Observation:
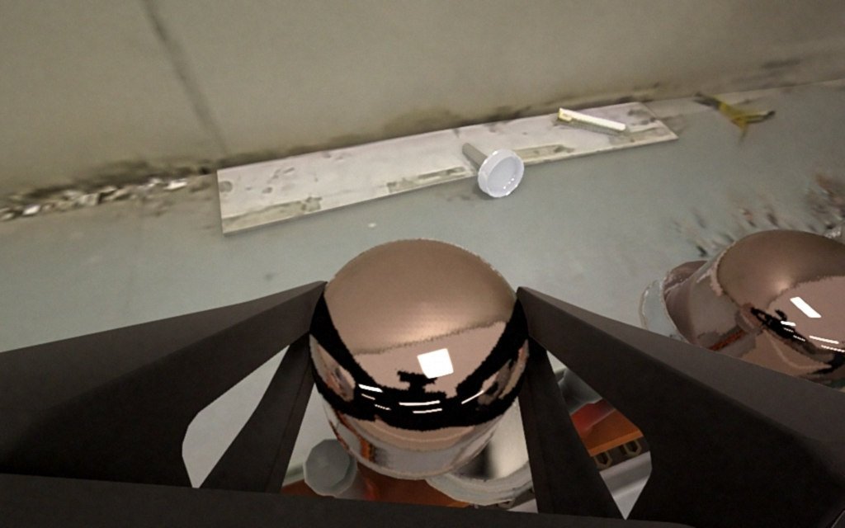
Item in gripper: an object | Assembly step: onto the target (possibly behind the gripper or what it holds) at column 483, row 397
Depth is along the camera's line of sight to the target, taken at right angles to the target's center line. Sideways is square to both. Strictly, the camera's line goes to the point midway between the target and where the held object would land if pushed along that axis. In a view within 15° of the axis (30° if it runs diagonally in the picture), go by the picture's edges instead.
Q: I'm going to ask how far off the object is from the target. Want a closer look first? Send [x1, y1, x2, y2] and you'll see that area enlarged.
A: [210, 38, 700, 528]
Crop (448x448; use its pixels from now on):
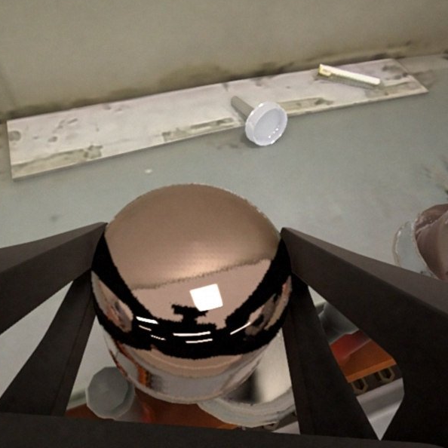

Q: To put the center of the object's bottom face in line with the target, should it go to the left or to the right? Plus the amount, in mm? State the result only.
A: right, 21.9 mm

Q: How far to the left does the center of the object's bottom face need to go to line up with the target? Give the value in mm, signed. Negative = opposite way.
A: -21.9

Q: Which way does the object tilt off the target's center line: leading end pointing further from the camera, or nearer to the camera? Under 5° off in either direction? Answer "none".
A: none

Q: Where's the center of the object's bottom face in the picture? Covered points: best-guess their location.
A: (187, 309)

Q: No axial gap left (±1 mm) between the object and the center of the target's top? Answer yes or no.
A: no

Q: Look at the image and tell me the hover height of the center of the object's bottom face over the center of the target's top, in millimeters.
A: 4.4 mm
